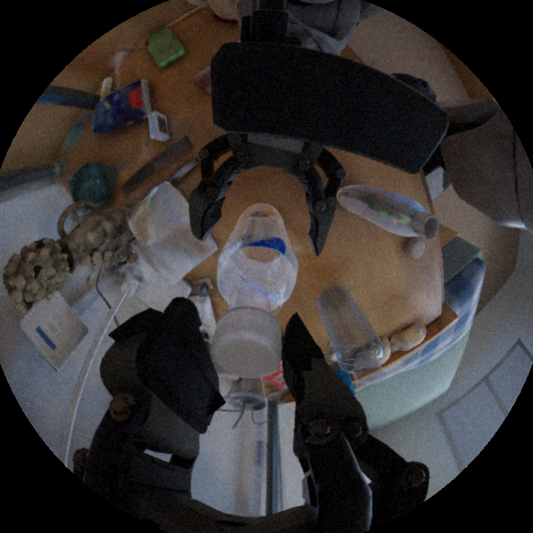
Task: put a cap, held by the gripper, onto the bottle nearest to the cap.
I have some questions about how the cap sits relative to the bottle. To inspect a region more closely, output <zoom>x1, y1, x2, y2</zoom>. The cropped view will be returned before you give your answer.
<zoom>150, 250, 280, 380</zoom>
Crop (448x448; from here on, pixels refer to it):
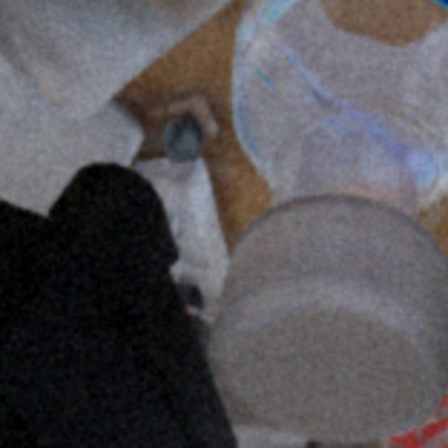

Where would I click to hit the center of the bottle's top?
[343, 238]

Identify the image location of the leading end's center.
[340, 282]

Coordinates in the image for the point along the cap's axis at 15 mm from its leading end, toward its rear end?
[330, 365]

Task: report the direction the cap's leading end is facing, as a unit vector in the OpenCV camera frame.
[0.00, -0.38, 0.92]

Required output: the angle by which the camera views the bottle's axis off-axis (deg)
42°

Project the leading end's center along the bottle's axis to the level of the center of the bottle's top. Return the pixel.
[346, 209]

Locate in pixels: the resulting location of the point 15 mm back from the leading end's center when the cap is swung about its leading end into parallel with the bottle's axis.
[332, 370]

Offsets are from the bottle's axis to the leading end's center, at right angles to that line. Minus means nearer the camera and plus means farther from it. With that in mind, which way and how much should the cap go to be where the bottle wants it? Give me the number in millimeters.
+6.1 mm

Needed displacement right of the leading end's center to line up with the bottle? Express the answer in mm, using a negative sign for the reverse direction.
-0.1

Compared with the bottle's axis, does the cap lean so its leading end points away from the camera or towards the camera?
away

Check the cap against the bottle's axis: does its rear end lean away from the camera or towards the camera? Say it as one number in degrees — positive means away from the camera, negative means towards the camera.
-4

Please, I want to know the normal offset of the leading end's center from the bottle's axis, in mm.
6.1 mm
